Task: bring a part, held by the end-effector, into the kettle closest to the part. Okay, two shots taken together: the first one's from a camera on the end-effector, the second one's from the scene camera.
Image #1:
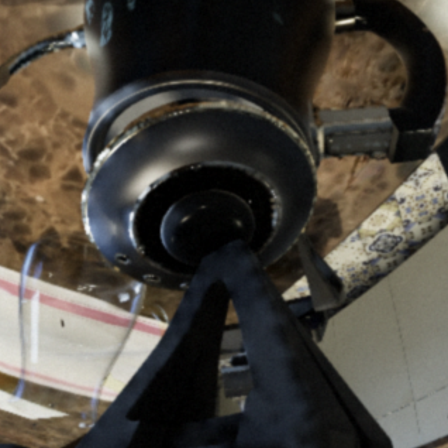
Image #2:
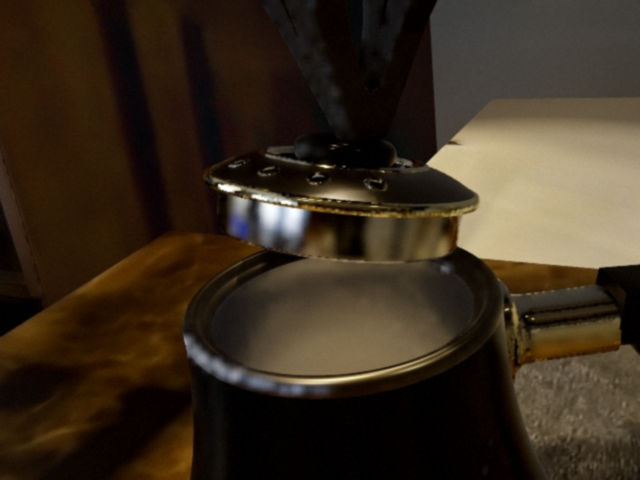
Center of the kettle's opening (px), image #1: [197, 174]
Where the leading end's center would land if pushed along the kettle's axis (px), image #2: [341, 276]
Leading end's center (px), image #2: [336, 232]
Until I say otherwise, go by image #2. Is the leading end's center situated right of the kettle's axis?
Yes
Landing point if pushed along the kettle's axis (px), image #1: [199, 156]
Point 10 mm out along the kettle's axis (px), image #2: [336, 259]
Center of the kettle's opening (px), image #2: [339, 291]
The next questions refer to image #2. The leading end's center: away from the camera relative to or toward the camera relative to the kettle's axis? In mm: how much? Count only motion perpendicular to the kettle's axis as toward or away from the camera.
Away, 9 mm
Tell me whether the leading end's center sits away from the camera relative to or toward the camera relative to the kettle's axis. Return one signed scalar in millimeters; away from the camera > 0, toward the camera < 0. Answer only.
+9
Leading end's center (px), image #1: [196, 184]
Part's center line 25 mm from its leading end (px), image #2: [345, 147]
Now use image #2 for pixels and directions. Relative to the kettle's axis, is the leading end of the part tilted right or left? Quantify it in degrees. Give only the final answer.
Left, 12 degrees
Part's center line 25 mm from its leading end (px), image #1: [208, 231]
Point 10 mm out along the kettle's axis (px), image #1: [195, 193]
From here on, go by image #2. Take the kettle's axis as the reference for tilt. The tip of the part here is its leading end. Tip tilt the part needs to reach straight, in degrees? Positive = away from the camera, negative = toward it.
+10°
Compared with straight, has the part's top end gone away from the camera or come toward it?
Away
